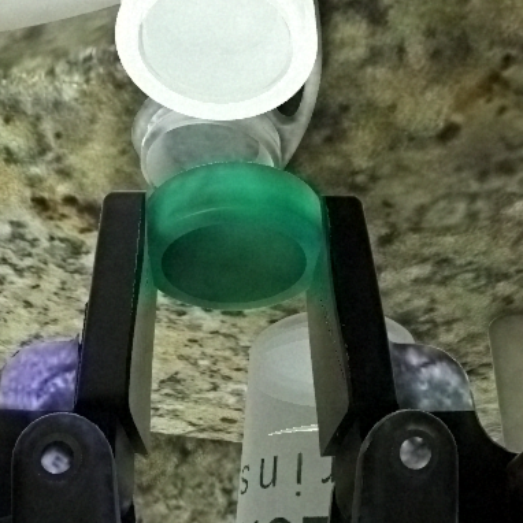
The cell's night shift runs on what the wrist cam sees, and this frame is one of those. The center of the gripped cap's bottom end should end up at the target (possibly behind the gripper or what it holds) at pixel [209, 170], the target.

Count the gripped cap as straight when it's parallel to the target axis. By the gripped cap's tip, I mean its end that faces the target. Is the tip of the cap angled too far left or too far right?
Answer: Too far left
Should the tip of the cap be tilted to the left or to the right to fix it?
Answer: The tip should be tilted to the right.
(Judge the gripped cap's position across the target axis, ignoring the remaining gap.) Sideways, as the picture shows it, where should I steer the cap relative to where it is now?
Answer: Further left
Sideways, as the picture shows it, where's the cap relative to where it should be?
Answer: Too far right
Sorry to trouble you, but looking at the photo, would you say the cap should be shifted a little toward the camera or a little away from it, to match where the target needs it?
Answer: away
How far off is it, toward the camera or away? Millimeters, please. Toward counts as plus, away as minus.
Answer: +3.8 mm
